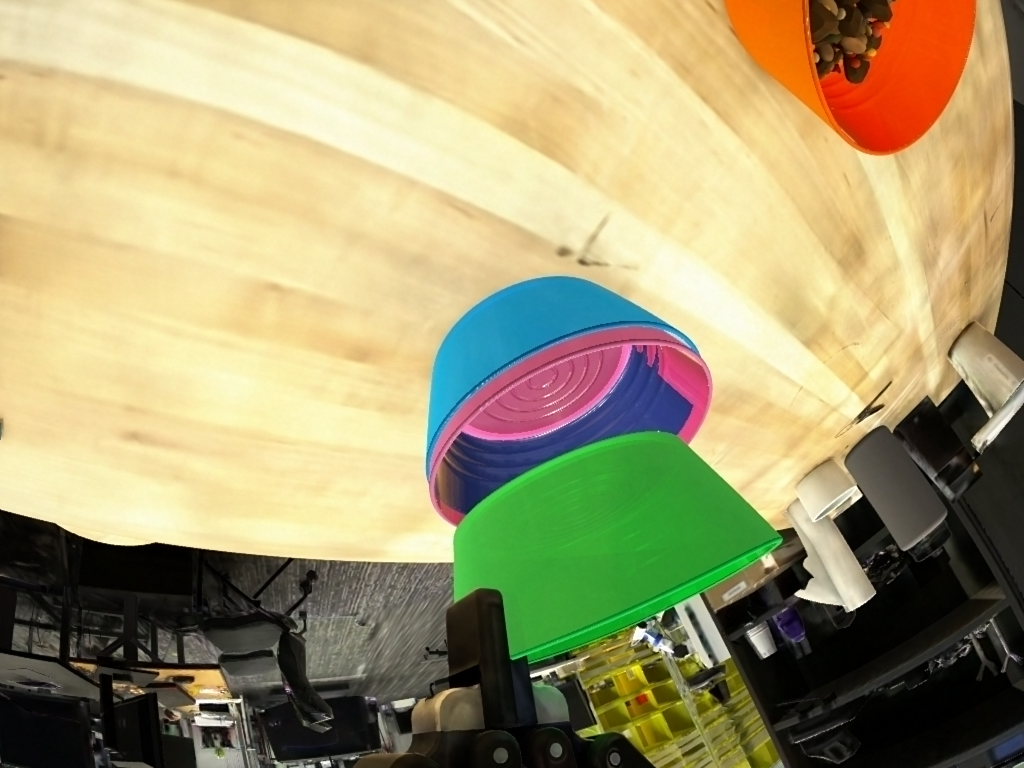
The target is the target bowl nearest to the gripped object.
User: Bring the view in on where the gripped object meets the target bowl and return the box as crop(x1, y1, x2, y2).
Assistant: crop(260, 138, 890, 768)
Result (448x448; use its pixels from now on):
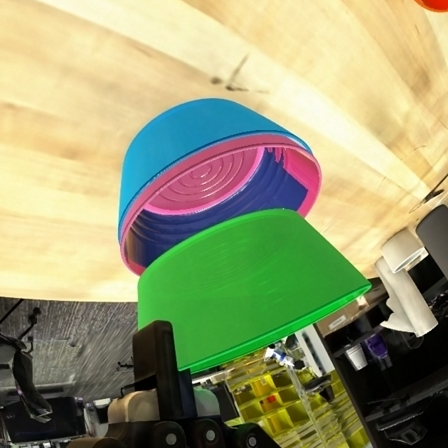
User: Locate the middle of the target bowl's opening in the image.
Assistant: (229,228)
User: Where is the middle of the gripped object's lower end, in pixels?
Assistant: (223,258)
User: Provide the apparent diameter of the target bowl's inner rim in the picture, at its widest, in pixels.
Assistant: 212
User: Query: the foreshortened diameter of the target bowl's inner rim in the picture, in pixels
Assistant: 106
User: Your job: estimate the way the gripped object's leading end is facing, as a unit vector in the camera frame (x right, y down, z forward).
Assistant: [-0.32, -0.76, 0.57]
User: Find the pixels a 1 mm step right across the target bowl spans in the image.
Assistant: 1.8
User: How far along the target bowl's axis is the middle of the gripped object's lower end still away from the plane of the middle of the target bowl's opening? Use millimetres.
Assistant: 14.5 mm
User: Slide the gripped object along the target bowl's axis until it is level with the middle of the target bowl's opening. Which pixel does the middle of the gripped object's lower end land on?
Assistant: (213,236)
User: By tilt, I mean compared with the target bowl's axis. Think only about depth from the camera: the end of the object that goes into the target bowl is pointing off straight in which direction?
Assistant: Toward the camera
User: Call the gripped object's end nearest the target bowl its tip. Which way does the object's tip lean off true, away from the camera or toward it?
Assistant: Toward
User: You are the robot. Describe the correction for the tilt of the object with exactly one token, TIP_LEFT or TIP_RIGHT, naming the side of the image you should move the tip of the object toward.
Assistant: TIP_LEFT
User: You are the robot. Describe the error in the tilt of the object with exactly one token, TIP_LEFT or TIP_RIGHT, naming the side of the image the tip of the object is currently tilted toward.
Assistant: TIP_RIGHT
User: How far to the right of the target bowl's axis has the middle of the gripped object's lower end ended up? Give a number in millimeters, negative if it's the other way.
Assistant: -9.6
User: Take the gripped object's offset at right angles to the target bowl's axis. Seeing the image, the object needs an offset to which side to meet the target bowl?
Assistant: The right
